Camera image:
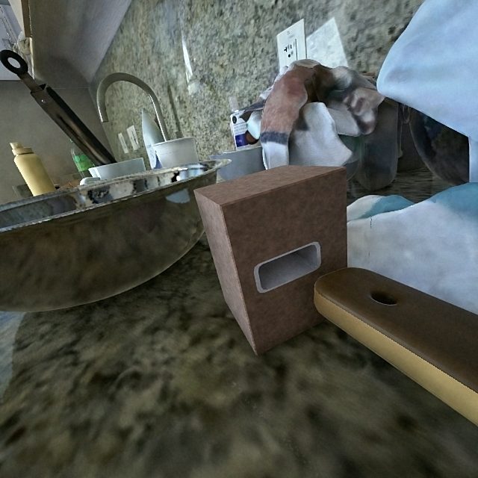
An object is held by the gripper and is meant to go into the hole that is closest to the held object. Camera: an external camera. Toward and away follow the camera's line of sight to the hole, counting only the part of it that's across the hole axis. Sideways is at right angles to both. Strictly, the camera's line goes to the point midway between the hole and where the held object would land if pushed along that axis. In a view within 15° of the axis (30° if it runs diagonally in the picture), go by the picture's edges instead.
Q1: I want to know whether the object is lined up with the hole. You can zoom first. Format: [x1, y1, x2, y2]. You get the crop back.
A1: [210, 160, 450, 400]
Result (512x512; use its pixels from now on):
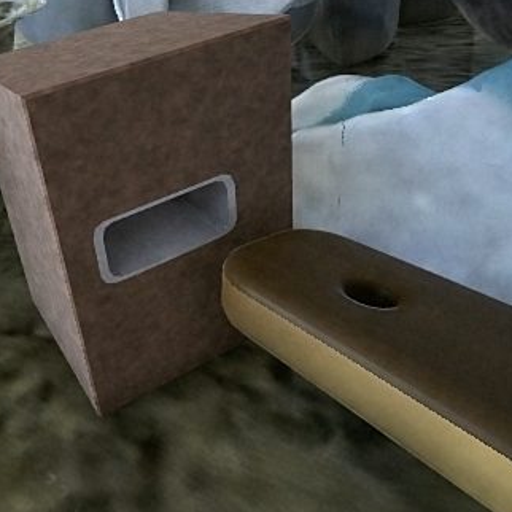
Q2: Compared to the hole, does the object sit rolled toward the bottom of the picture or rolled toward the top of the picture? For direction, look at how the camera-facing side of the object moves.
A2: up
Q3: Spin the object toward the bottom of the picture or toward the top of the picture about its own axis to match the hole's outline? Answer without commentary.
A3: down
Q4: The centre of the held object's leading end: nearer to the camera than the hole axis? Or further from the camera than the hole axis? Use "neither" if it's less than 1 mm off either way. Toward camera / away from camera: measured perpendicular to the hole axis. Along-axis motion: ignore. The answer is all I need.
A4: further
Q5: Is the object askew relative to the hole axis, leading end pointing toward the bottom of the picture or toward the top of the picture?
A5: down
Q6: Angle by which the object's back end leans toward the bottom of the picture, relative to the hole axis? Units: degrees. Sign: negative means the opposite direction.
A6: -3.4
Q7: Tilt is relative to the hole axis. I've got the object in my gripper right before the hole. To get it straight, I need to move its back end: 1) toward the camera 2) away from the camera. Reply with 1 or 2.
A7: 1
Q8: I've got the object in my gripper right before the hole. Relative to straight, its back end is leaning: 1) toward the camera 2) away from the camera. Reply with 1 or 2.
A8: 2
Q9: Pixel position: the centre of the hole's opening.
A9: (169, 228)
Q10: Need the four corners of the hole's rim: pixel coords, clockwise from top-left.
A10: (100, 226), (226, 176), (230, 229), (111, 281)
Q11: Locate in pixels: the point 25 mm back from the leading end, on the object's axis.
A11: (408, 346)
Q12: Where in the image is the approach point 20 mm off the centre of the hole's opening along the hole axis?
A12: (250, 287)
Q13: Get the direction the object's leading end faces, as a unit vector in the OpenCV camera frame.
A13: [-0.45, -0.29, 0.85]
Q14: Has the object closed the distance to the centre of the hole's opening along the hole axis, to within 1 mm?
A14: no
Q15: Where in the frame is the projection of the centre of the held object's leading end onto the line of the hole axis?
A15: (200, 251)
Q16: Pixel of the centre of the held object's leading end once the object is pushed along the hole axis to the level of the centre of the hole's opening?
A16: (220, 237)
